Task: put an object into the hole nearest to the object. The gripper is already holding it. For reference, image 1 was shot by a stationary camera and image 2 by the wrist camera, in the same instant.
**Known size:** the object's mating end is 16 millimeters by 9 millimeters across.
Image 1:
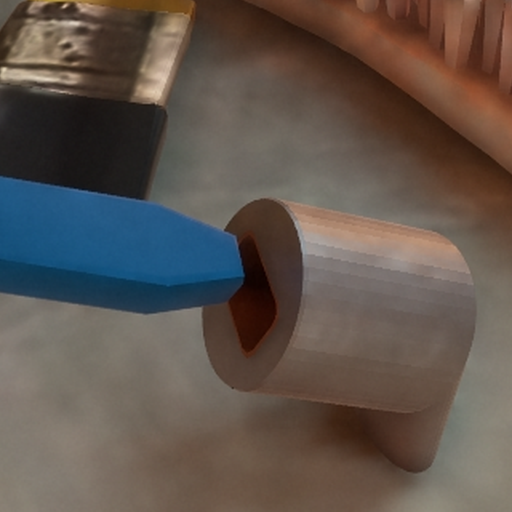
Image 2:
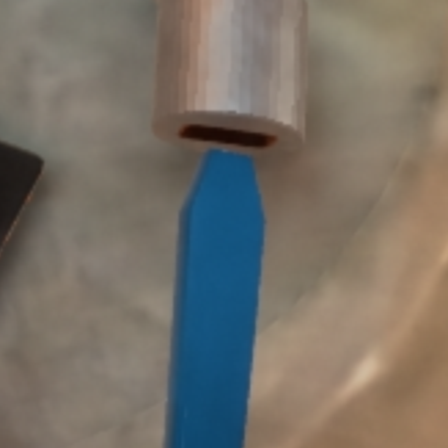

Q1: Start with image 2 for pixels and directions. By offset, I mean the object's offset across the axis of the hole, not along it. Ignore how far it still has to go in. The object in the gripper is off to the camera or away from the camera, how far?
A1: To the camera, 3.4 mm.
